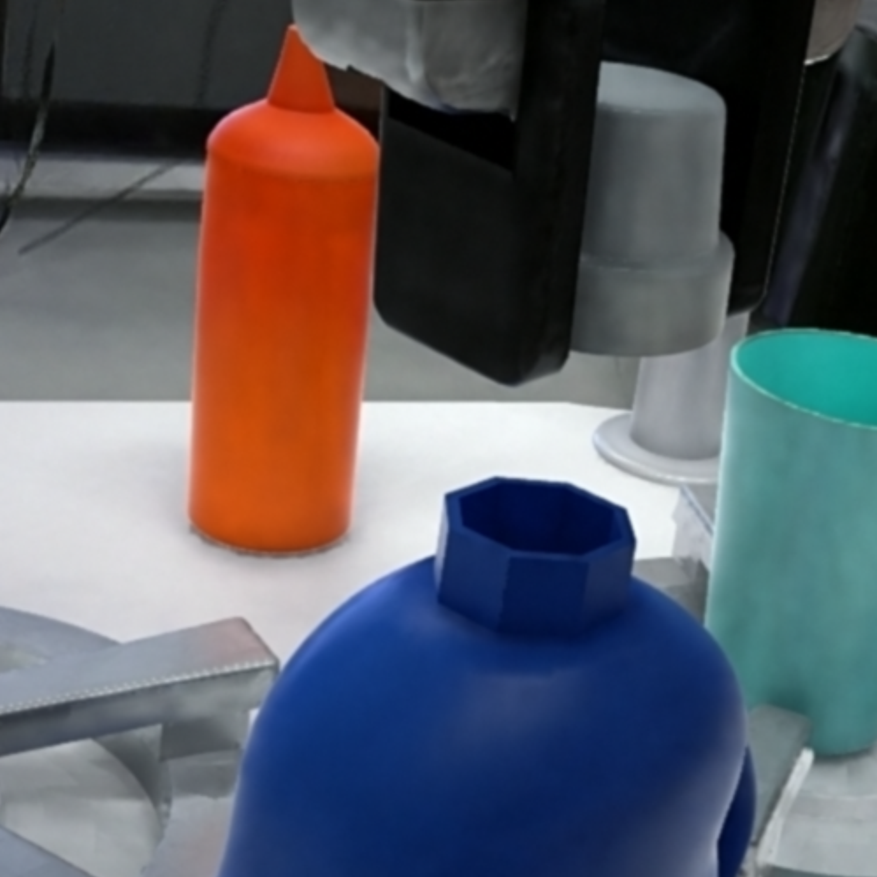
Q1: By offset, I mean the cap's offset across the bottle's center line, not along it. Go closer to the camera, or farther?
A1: Closer.
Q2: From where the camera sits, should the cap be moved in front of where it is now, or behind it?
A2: in front
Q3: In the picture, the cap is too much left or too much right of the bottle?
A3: Too much right
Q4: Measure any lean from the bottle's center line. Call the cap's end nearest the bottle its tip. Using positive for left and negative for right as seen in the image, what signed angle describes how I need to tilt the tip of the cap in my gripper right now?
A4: 2°
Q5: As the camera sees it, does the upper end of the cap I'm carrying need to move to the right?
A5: Yes
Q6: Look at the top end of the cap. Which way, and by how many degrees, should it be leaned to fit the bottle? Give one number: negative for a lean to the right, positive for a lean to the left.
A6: -2°
